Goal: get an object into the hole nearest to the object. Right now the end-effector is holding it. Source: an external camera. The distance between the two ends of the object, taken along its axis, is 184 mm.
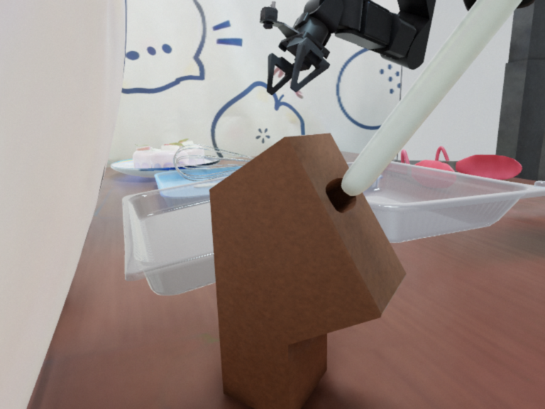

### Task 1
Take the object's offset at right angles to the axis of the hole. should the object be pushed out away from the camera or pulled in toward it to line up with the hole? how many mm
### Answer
pushed out away from the camera, 2 mm

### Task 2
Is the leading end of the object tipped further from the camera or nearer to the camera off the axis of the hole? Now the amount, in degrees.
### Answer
2 degrees further

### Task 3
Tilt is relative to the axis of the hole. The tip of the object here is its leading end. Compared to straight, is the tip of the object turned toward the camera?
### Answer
No

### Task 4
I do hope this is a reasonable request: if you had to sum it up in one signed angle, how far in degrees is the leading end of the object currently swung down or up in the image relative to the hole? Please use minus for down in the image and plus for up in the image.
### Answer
-23°

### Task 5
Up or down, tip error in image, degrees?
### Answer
Down 23°
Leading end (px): (348, 192)
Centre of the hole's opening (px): (342, 194)
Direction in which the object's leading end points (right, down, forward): [-0.47, 0.72, 0.51]
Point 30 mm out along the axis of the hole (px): (430, 148)
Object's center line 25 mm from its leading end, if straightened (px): (423, 152)
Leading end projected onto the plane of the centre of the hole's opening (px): (340, 196)
